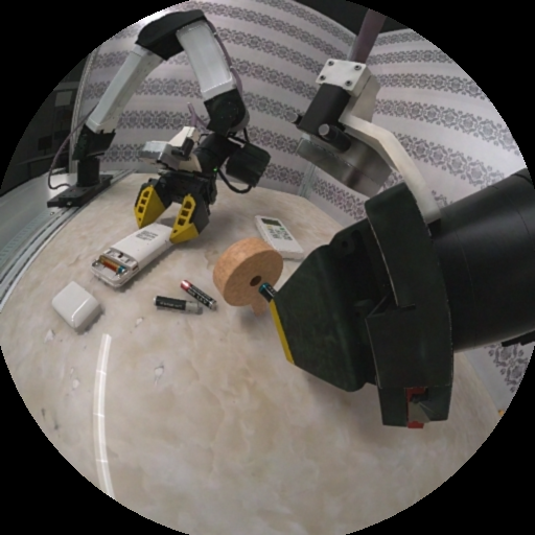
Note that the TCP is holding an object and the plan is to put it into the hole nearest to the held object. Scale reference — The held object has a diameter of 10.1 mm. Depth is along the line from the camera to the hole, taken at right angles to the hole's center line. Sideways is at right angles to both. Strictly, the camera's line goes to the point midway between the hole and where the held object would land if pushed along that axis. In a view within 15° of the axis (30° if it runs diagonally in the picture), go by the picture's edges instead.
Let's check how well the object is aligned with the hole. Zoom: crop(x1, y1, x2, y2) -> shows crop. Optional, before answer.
crop(200, 230, 310, 340)
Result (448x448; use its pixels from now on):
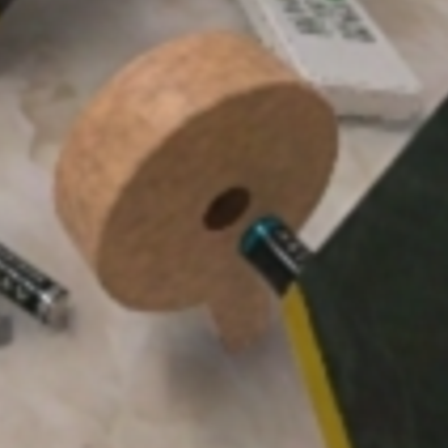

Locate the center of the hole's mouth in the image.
x=227, y=208

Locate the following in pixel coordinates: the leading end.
x=258, y=233

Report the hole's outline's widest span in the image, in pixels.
57 px

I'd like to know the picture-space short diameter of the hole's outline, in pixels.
31 px

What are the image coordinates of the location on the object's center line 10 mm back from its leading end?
x=290, y=269

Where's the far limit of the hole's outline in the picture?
x=237, y=220

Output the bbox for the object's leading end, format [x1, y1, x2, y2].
[235, 212, 279, 254]

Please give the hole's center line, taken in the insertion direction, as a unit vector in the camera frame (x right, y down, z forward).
[-0.59, -0.59, 0.55]

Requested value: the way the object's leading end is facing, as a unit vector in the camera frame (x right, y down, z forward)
[-0.59, -0.59, 0.55]

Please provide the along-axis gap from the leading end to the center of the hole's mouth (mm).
7.0 mm

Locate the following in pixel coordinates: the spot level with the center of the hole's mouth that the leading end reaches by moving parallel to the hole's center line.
x=237, y=210

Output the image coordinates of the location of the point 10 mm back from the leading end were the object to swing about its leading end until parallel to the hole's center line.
x=290, y=269

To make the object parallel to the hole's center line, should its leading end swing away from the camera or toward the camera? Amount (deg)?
0°

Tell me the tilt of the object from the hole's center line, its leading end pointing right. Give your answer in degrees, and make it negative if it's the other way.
0

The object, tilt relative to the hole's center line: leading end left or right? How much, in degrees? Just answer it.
0°

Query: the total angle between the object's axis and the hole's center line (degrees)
0°
